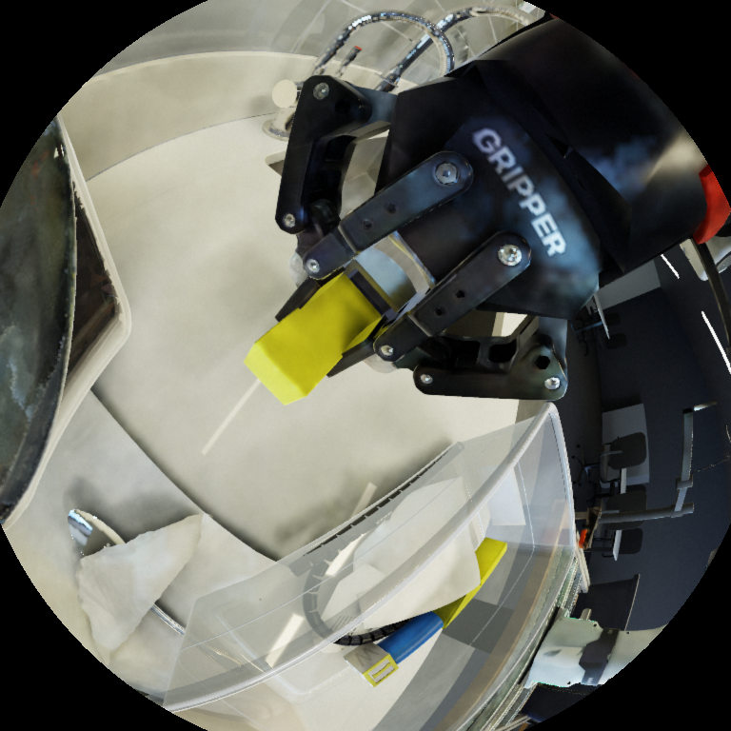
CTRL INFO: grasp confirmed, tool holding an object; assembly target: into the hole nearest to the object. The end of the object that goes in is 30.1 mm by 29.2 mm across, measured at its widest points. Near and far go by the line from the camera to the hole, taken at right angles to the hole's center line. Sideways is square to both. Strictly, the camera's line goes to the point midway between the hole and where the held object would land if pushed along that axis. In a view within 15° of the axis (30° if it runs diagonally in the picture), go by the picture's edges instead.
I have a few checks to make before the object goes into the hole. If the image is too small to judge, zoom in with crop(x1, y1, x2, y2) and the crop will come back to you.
crop(220, 250, 430, 460)
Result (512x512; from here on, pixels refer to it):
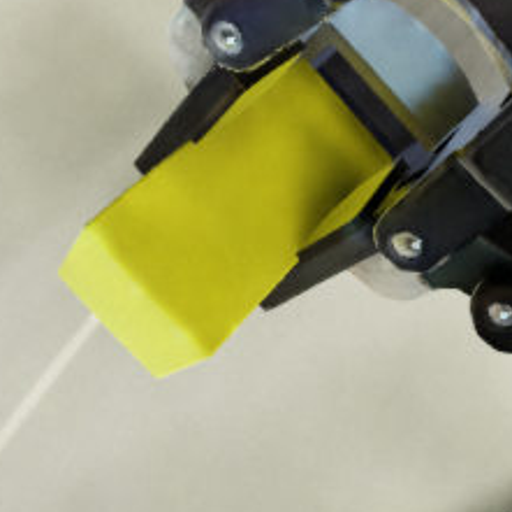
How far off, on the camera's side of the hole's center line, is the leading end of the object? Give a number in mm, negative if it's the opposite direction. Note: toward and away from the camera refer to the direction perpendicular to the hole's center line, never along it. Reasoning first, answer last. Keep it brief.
Leading end at (314, 135), hole at (340, 130)
Gap along the axis ≈ 0.0 mm
Pushed straight in, it lands at (314, 135)
Its miss has a component of 22.3 px away from the camera
Scale that way ≈ 3.03 px/mm
Offset = 22.3 / 3.03 = 7.4 mm
Answer: -7.4
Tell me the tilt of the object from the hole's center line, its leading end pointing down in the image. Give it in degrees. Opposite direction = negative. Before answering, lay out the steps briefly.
Leading end at (314, 135)
50 mm back along its center line: (163, 276)
If it were straight, that would be at (163, 276)
The difference has a component of 0.3 px down in the image
At about 5.42 px/mm, that's 0.3 / 5.42 = 0.1 mm
Its back end leans asin(0.1 / 50) = 0° that way
Answer: 0
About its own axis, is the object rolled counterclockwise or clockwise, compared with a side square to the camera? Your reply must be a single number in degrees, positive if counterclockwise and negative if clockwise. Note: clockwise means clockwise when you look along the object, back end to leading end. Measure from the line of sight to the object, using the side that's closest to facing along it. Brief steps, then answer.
Across its leading end, its midline runs from (270, 86) to (357, 184)
Square to the camera, that would run from (270, 86) to (358, 183)
So it's rolled about 1° clockwise
Answer: -1
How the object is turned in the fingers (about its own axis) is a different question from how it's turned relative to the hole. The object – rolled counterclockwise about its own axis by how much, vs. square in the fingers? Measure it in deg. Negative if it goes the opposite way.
1
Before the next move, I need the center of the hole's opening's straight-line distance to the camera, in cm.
14.6 cm
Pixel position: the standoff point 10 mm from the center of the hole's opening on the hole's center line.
(314, 154)
